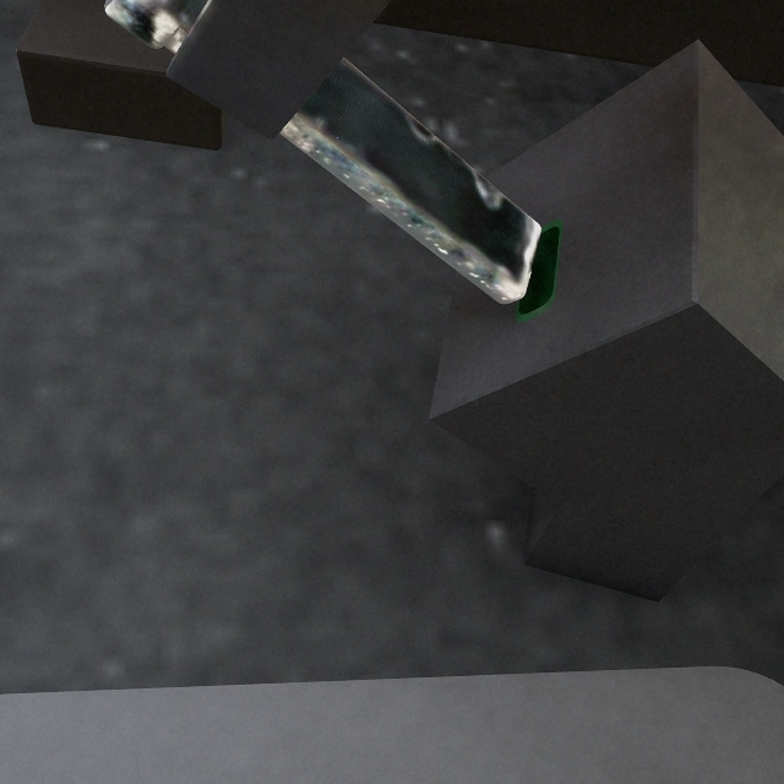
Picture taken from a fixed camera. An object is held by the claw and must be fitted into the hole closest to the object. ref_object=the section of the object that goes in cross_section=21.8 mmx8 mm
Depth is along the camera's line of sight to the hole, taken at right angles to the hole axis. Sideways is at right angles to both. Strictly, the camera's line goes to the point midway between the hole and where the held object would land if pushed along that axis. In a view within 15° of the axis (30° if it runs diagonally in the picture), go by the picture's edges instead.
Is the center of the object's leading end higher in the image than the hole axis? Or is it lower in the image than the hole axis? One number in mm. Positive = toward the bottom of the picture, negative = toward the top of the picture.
2
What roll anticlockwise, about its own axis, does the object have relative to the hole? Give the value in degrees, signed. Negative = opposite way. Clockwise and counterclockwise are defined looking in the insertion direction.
-8
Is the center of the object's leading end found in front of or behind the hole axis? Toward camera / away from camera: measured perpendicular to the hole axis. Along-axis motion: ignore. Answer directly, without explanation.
Behind
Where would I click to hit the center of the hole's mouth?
[539, 269]
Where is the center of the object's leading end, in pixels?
[526, 268]
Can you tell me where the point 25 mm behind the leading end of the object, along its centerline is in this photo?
[447, 204]
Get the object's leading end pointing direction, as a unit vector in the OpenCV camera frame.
[0.74, 0.48, 0.46]
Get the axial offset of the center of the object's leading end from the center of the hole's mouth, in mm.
2
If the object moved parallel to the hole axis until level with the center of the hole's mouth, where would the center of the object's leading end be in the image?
[532, 273]
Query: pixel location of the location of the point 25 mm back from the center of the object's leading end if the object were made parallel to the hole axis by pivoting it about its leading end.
[448, 205]
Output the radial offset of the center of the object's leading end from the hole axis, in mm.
2
